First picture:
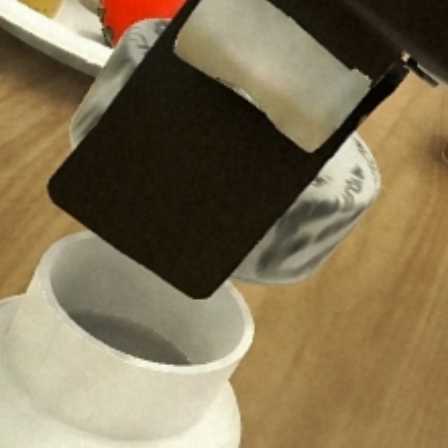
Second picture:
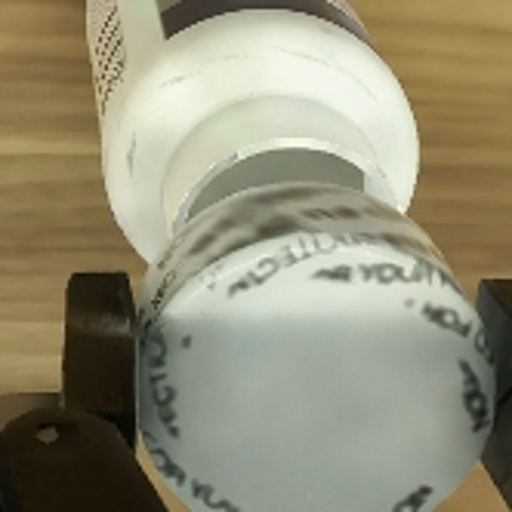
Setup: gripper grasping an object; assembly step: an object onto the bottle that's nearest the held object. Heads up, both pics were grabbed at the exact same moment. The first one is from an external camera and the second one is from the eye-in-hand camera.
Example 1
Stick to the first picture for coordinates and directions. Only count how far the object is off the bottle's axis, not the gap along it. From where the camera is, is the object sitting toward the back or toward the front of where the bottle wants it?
back
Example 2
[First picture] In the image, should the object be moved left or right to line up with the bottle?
Right
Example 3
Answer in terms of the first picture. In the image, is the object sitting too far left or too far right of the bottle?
Left
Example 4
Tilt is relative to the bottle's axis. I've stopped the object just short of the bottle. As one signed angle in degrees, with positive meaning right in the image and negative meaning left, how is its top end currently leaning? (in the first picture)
6°
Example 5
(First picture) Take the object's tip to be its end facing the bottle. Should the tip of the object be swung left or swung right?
It should be swung right.
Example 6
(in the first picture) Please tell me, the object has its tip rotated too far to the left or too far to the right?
Too far to the left.
